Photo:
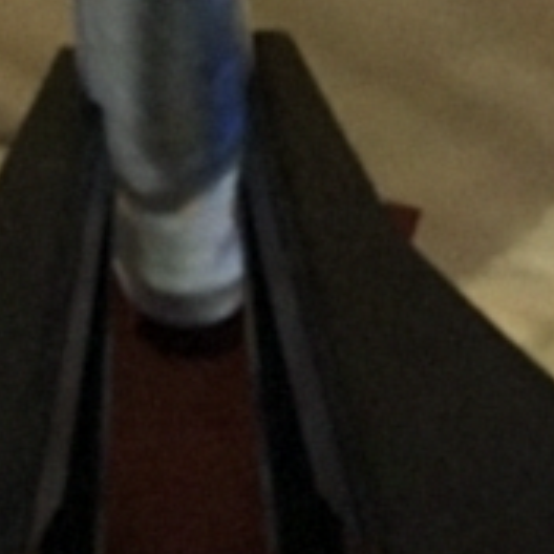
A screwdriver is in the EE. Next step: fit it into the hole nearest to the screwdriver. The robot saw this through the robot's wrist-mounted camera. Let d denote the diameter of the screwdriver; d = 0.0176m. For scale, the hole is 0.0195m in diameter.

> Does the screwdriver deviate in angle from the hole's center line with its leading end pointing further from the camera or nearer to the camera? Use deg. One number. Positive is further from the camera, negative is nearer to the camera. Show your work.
Leading end at [188, 268]
50 mm back along its center line: [163, 44]
If it were straight, that would be at [161, 44]
The difference has a component of 0.5 px nearer to the camera
At about 8.41 px/mm, that's 0.5 / 8.41 = 0.1 mm
Its back end leans asin(0.1 / 50) = 0° that way
Answer: 0
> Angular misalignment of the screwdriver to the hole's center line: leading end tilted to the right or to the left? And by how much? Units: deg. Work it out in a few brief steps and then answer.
Leading end at [188, 268]
50 mm back along its center line: [163, 44]
If it were straight, that would be at [161, 44]
The difference has a component of 1.2 px to the right
At about 11.1 px/mm, that's 1.2 / 11.1 = 0.1 mm
Its back end leans asin(0.1 / 50) = 0° that way
Answer: 0°
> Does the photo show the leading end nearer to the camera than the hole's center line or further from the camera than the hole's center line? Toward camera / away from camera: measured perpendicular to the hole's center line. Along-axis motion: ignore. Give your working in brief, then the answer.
Leading end at [188, 268], hole at [196, 301]
Gap along the axis ≈ 22.1 mm
Pushed straight in, it lands at [195, 327]
Its miss has a component of 26.2 px nearer to the camera
Scale that way ≈ 5.87 px/mm
Offset = 26.2 / 5.87 = 4.5 mm
Answer: nearer
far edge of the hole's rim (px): [189, 246]
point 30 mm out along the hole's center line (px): [186, 212]
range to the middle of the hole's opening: 16.0 cm
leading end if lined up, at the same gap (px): [189, 239]
